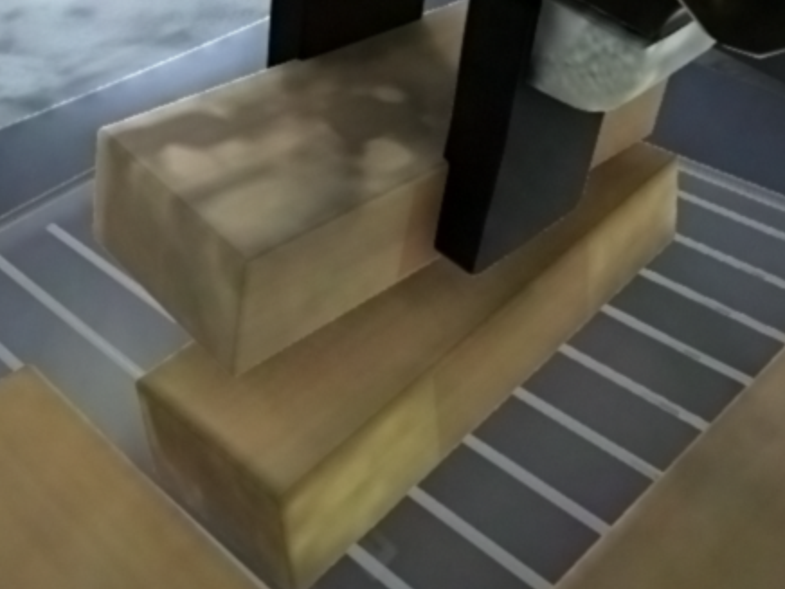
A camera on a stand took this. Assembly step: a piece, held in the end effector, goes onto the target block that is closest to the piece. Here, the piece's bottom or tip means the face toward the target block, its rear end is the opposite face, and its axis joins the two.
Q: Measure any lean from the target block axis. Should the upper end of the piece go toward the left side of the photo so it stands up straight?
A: Yes
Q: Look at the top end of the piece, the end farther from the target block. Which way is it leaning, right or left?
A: Right
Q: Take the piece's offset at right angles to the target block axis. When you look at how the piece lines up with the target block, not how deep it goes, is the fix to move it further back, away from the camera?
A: No
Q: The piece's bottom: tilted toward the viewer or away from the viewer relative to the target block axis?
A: Away
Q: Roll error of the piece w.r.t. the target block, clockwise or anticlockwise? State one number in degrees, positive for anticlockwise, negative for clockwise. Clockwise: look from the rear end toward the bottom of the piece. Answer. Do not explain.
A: -1
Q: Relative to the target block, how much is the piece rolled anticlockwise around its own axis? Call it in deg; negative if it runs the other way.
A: -1
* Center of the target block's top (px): [437, 254]
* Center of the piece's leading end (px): [408, 179]
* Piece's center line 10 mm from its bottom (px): [421, 113]
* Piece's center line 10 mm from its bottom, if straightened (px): [402, 111]
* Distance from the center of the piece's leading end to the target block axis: 4 mm
